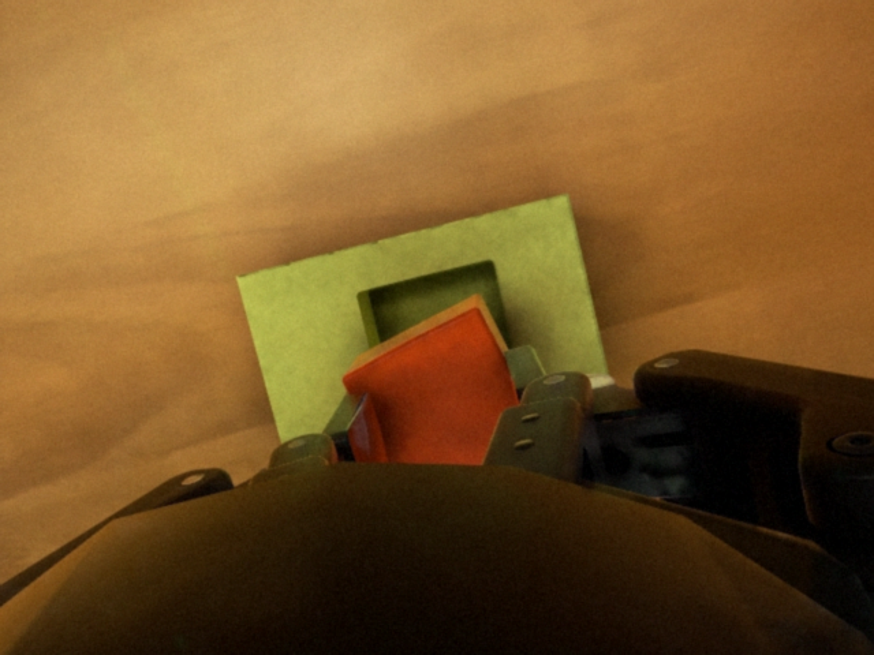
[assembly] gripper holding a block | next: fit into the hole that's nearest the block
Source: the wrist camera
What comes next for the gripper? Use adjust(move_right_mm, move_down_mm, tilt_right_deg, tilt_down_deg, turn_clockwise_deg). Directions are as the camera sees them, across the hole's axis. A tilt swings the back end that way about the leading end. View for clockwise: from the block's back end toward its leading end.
adjust(-2.5, -10.8, -2, -2, 14)

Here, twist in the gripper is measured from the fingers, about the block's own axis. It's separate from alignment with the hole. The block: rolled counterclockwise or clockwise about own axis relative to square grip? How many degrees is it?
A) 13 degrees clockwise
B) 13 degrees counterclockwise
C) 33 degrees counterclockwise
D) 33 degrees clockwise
B
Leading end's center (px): (448, 384)
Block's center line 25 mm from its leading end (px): (445, 407)
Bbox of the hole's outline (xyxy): [354, 258, 524, 425]
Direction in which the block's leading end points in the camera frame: [0.05, -0.15, 0.99]
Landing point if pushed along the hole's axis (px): (448, 383)
